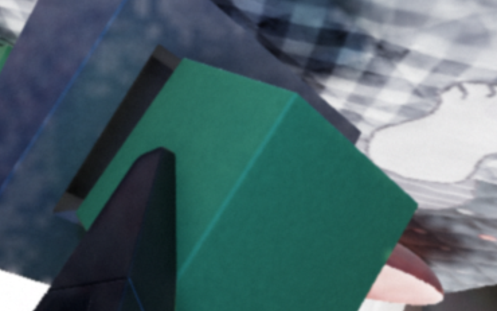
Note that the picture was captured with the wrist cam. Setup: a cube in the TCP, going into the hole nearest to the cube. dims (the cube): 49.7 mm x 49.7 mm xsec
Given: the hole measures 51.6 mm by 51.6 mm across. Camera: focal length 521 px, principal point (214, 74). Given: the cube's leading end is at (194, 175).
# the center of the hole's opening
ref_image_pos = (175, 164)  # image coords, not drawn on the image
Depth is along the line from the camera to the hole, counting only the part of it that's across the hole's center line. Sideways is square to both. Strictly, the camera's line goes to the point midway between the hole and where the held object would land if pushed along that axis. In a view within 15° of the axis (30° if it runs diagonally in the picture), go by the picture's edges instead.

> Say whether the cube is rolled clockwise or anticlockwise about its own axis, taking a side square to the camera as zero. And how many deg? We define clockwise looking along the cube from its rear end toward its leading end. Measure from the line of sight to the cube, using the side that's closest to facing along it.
2° anticlockwise

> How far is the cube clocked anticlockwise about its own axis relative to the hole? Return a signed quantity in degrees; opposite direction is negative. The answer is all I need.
-3

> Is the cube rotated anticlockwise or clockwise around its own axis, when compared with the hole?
Clockwise

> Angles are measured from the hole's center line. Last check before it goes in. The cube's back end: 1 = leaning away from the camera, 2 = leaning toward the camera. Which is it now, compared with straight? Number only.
2

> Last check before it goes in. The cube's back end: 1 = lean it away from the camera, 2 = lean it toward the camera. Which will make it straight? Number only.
1

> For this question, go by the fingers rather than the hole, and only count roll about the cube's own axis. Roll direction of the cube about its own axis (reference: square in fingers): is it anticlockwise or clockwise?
Clockwise

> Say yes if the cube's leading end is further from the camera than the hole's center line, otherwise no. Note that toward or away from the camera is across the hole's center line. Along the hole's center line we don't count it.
Yes

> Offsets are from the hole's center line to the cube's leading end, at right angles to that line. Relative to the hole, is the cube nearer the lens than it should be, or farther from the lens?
Farther

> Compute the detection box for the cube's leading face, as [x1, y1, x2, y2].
[73, 56, 291, 283]

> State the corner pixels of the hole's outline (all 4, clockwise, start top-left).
(158, 43), (272, 127), (189, 270), (51, 213)

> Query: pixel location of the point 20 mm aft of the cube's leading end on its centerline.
(230, 201)

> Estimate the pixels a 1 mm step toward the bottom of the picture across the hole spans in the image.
3.5

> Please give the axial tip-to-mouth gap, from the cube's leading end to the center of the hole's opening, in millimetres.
4.4

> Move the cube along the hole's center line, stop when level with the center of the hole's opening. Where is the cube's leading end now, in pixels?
(186, 170)

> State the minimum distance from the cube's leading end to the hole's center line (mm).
4.7
